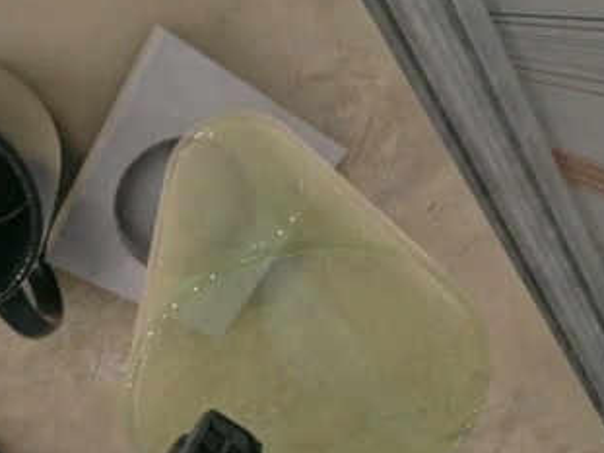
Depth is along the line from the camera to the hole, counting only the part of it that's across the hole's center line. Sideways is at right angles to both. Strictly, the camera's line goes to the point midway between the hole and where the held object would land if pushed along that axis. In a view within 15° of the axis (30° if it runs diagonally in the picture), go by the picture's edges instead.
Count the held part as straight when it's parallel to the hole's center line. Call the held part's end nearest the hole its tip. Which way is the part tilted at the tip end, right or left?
Right

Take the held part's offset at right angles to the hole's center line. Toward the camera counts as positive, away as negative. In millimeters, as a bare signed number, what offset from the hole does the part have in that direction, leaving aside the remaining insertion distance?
6

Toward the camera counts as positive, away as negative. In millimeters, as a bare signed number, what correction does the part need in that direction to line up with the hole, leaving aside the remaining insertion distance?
-6

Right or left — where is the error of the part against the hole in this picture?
Right

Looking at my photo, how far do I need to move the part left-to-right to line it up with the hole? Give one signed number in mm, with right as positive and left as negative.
-25 mm
